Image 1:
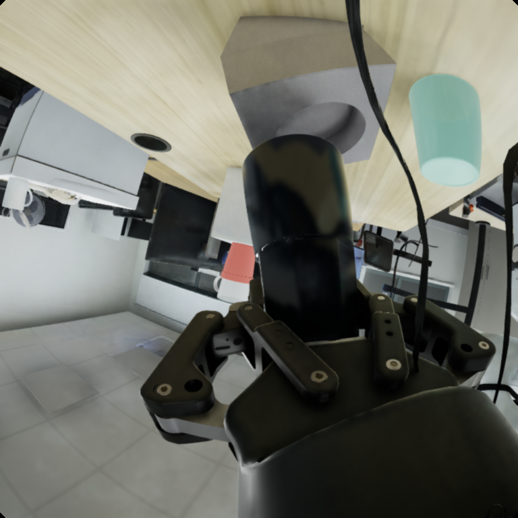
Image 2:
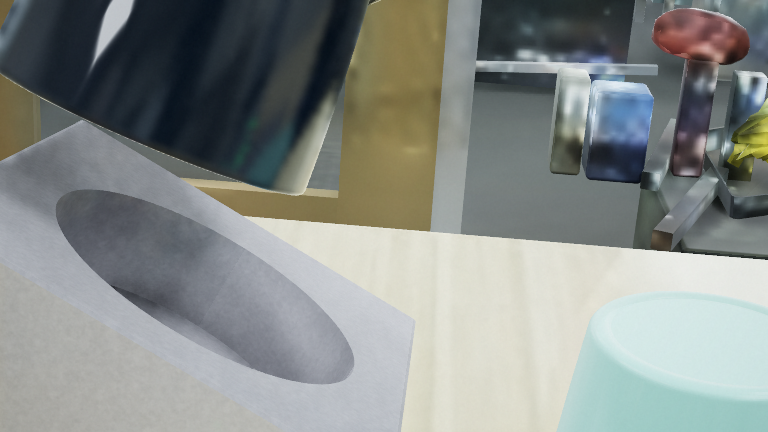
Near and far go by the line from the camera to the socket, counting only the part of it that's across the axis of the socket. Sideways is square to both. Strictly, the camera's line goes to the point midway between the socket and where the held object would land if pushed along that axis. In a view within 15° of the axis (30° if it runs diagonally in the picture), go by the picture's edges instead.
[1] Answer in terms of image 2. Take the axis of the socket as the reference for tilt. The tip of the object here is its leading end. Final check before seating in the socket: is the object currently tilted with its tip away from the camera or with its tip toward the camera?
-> It is tilted with its tip 8° toward the camera.
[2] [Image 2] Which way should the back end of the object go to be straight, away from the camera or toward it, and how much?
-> Toward the camera, 8 degrees.
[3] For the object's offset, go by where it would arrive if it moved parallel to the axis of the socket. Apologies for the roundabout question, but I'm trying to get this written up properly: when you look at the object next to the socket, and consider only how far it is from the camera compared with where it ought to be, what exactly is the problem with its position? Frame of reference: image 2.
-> It's too far from the camera
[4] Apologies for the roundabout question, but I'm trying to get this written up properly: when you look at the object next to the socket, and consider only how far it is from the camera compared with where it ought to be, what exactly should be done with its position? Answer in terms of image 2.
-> Move it closer to the camera
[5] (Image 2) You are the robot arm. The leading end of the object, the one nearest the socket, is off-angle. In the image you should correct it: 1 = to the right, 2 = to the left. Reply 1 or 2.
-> 2
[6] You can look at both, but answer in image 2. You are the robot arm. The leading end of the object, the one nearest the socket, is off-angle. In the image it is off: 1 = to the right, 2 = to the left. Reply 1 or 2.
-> 1
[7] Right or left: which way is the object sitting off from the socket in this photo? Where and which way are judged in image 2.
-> left
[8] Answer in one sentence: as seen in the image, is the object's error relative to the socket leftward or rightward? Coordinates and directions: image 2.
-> Its error is leftward.
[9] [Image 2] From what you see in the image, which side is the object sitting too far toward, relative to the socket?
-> The left
